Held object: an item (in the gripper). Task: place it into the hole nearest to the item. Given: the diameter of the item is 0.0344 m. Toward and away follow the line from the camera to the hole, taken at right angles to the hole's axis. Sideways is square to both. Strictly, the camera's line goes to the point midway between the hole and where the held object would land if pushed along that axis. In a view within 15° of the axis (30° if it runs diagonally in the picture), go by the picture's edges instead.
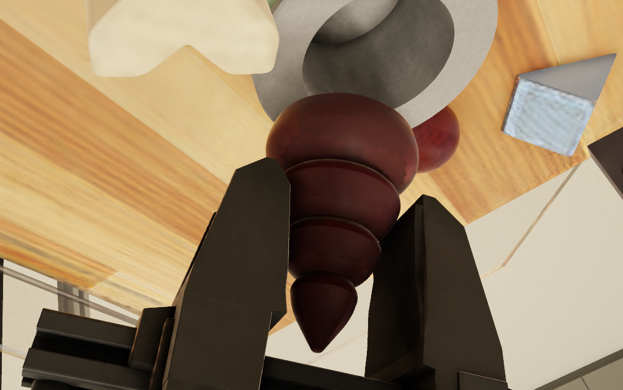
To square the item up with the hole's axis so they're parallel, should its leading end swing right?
No

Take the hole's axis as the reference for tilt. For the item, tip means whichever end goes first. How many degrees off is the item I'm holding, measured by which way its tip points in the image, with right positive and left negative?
24°

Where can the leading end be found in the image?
(344, 130)

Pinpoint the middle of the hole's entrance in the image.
(379, 58)

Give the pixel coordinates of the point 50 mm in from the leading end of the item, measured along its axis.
(318, 339)

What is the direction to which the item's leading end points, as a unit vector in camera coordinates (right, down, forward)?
[0.13, -0.85, 0.51]

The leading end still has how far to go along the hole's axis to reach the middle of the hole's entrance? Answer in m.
0.0163 m

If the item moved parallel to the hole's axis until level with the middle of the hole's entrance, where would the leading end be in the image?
(324, 84)

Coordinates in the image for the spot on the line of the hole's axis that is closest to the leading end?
(403, 103)
